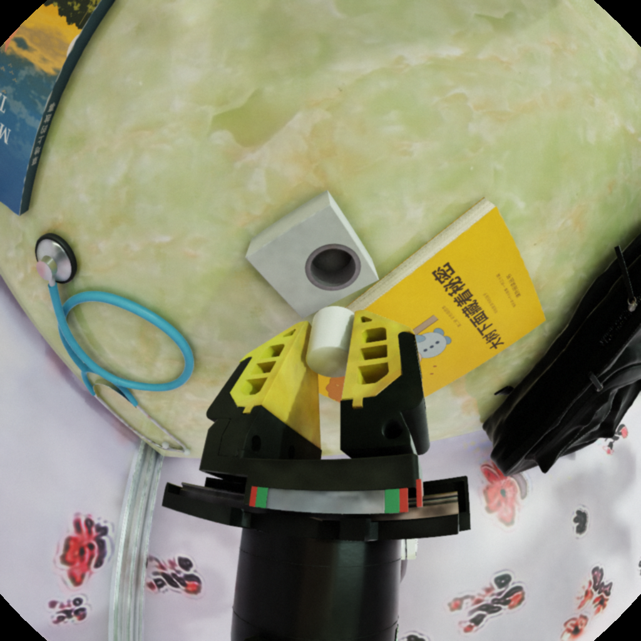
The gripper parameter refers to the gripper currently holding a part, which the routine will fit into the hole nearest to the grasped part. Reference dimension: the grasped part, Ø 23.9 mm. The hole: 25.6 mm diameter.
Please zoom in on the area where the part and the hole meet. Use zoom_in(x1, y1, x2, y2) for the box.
zoom_in(230, 220, 420, 410)
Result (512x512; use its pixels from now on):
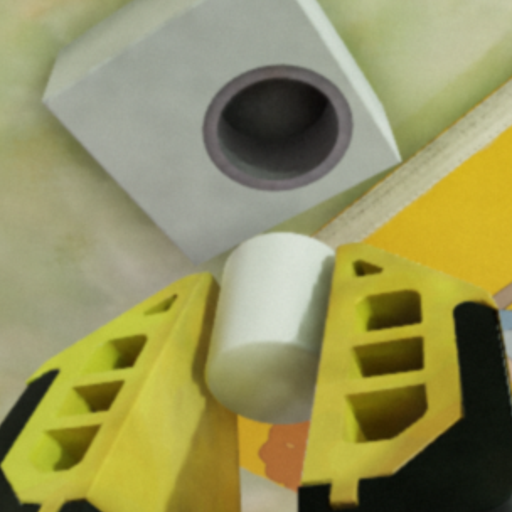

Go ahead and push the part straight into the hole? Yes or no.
No. Swing the part's tail end 9° right, pivoting on its leading end. Shift the part 2.1 mm right and 14.5 mm towards the camera. Then guide it straight in.

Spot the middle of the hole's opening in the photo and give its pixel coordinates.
[278, 131]

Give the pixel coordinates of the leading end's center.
[285, 280]

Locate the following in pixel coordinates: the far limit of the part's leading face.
[291, 322]

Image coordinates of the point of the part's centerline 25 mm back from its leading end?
[274, 382]

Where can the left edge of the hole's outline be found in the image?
[217, 139]

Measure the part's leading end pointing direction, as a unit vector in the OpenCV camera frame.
[0.11, -0.69, 0.72]

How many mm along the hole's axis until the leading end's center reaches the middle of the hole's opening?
29.6 mm

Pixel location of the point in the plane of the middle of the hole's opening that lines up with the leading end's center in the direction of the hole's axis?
[275, 187]

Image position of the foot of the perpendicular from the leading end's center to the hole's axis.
[290, 220]
